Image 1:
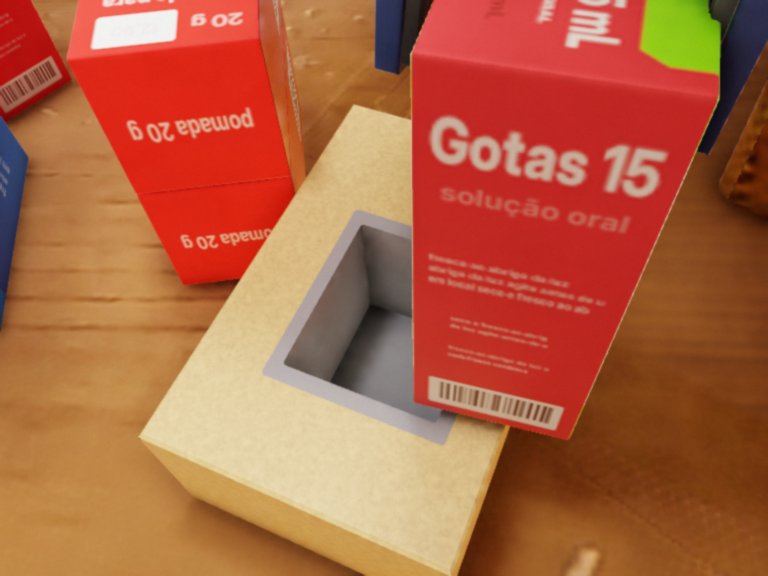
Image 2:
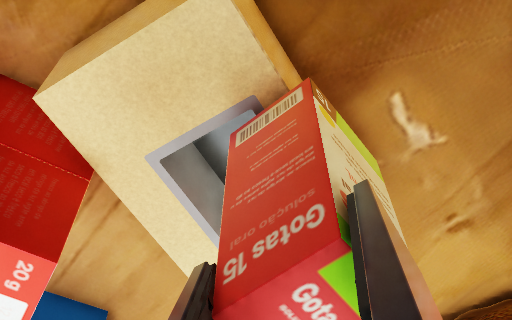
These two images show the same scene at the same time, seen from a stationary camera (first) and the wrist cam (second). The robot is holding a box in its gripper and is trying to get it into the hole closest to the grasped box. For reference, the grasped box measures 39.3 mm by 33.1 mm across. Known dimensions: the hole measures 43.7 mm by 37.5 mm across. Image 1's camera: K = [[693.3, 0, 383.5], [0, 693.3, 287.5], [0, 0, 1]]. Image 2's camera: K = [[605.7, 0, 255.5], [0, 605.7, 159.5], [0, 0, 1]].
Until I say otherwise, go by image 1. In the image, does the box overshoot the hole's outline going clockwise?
No.
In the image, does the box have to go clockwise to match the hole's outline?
Yes.
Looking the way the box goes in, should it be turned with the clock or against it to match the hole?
With it
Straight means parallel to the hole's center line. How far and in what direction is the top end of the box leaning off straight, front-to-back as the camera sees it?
3° away from the camera
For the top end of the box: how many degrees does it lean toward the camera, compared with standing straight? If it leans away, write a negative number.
-3°
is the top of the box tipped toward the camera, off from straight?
no
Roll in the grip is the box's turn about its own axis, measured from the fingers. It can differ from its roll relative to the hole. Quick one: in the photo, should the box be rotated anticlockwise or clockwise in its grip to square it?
It should be rotated clockwise in its grip.
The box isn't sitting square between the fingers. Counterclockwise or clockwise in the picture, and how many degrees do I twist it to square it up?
Clockwise, 7°
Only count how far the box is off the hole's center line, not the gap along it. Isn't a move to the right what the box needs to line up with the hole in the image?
No
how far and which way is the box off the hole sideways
25.9 mm right
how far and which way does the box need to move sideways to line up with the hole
25.9 mm left
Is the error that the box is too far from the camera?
No
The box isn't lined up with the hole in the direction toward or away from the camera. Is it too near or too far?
Too near
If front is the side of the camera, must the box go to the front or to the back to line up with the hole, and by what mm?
To the back, 6.9 mm.
